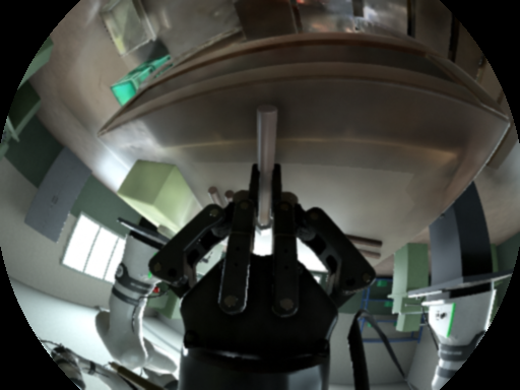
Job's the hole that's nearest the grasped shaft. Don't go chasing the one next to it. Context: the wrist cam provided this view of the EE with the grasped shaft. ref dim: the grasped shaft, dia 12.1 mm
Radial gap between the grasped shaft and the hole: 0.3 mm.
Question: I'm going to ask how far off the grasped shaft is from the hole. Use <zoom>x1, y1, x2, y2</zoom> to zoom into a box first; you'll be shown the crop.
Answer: <zoom>200, 160, 310, 270</zoom>
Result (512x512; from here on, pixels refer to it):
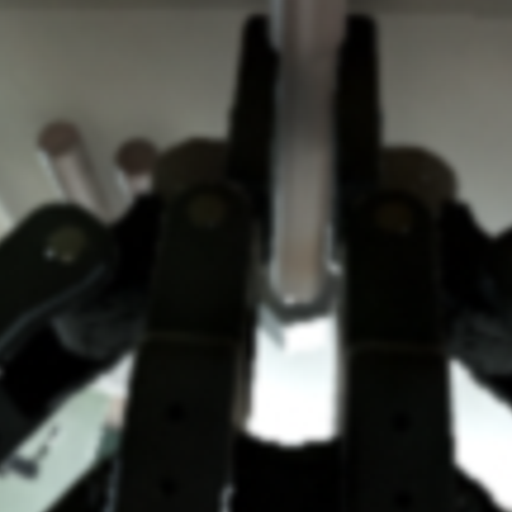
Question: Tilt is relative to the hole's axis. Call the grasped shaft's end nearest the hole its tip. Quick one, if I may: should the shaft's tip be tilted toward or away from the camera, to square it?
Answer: Away
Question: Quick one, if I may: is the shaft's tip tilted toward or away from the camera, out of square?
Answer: Toward
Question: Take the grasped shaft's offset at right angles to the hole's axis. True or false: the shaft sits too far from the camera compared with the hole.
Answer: False
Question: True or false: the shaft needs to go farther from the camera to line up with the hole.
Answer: True
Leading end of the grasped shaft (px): (298, 283)
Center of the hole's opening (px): (297, 286)
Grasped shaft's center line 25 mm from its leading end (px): (300, 220)
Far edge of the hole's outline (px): (297, 262)
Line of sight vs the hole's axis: 21°
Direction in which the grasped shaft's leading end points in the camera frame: [0.00, 0.64, 0.77]
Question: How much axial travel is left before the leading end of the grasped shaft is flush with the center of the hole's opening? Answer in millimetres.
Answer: Hard to tell at this size: probably 0 to 16 mm. A closer look would help.
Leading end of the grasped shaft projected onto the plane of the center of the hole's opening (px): (298, 300)
